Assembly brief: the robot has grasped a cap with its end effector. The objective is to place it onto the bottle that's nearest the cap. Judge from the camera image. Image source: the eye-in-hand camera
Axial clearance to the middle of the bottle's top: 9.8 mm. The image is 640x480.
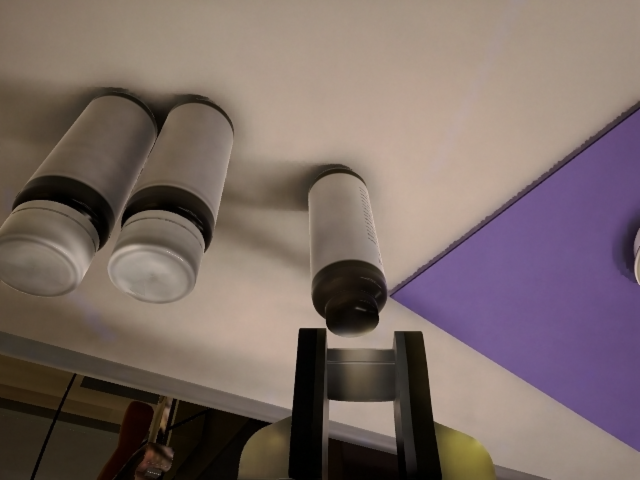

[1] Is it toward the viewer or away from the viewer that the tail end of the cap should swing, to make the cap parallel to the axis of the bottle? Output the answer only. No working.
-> Toward
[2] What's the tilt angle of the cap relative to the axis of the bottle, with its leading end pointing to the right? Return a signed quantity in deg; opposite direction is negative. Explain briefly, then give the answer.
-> Leading end at [361, 348]
10 mm back along its center line: [361, 385]
If it were straight, that would be at [365, 379]
The difference has a component of 4.1 px to the left
At about 3.66 px/mm, that's 4.1 / 3.66 = 1.1 mm
Its tail end leans asin(1.1 / 10) = 6° that way, so its leading end points to the right
Final answer: +6
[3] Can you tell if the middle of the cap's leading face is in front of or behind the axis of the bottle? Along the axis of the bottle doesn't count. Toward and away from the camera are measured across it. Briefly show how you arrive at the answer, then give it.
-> Leading end at [361, 348], bottle at [352, 321]
Gap along the axis ≈ 9.8 mm
Pushed straight on, it lands at [357, 321]
Its miss has a component of 1.5 px away from the viewer
Scale that way ≈ 2.13 px/mm
Offset = 1.5 / 2.13 = 0.7 mm
Final answer: Behind
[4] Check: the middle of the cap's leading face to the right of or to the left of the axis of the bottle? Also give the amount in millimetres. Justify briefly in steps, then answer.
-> Leading end at [361, 348], bottle at [352, 321]
Gap along the axis ≈ 9.8 mm
Pushed straight on, it lands at [357, 321]
Its miss has a component of 5.2 px to the right
Scale that way ≈ 3.34 px/mm
Offset = 5.2 / 3.34 = 1.6 mm
Final answer: Right, 1.6 mm
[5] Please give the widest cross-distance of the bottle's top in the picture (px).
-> 54 px
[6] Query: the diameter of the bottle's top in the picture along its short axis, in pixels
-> 34 px
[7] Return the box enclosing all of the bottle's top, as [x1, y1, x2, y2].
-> [325, 303, 379, 337]
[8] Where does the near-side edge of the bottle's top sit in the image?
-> [350, 303]
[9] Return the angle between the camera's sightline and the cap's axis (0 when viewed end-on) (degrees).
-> 89 degrees
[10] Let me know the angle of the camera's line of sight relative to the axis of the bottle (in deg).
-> 51 degrees
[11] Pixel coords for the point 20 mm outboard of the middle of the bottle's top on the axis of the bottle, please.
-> [359, 379]
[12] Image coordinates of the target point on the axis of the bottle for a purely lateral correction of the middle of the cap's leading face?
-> [355, 348]
